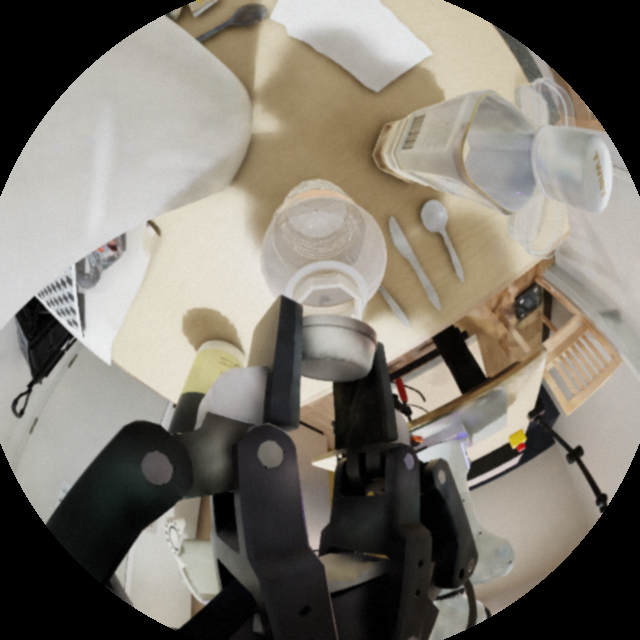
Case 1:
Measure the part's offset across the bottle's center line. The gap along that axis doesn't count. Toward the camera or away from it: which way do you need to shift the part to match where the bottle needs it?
Toward

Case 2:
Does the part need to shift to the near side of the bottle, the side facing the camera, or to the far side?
near

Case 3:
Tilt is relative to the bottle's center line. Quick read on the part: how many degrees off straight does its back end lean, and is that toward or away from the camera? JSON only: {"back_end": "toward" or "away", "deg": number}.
{"back_end": "away", "deg": 22}

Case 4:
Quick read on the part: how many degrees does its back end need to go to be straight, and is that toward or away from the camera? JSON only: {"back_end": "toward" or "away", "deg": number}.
{"back_end": "toward", "deg": 22}

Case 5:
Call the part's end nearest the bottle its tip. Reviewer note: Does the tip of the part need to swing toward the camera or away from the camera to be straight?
The tip needs to swing 22° away from the camera.

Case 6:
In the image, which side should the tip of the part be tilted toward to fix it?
Left

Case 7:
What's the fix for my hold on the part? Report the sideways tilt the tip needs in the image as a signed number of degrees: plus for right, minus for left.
-11°

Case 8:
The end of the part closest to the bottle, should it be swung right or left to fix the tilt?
It should be swung left.
